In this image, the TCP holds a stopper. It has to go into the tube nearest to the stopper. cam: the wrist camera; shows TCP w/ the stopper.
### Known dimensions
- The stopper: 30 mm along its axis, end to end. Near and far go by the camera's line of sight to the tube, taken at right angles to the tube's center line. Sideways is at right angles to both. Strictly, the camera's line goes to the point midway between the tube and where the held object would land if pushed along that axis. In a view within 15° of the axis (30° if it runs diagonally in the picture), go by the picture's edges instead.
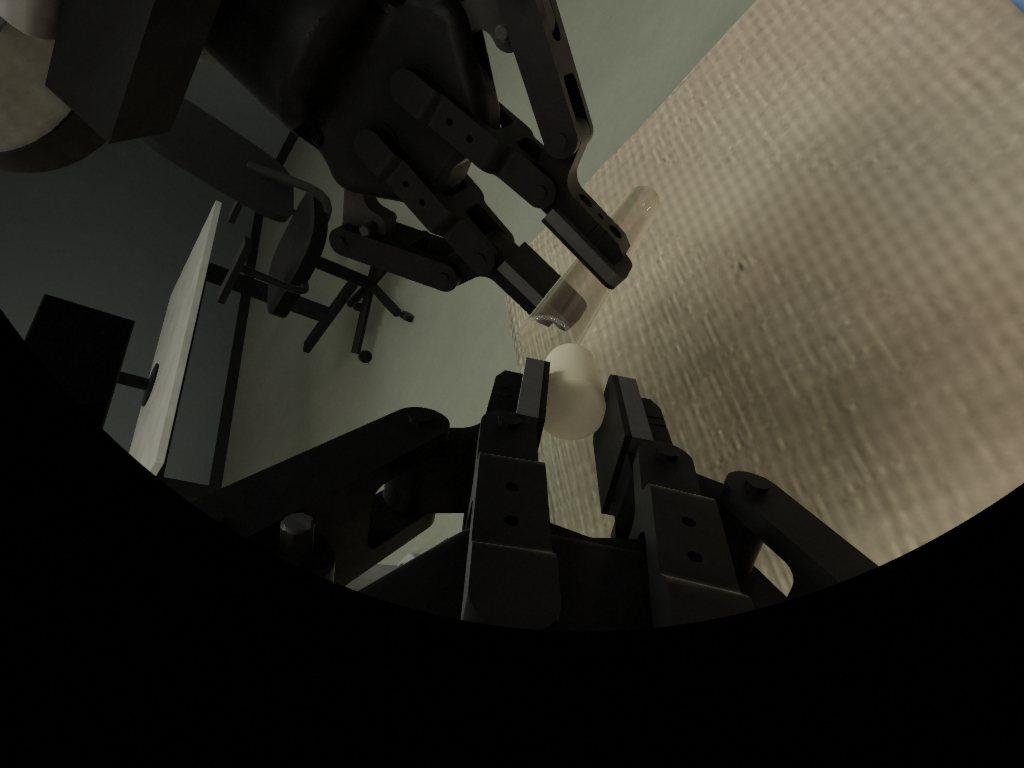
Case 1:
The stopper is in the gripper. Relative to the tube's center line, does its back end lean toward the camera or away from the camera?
toward
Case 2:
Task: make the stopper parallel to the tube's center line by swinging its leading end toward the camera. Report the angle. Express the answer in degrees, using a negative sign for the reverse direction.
10.2
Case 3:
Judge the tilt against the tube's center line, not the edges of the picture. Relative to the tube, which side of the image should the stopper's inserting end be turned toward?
Right
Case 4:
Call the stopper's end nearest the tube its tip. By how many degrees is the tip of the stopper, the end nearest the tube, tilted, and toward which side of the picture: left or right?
11.8° to the left
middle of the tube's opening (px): (545, 344)
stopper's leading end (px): (570, 366)
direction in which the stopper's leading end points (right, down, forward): [0.08, -0.44, 0.89]
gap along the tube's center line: 6 mm
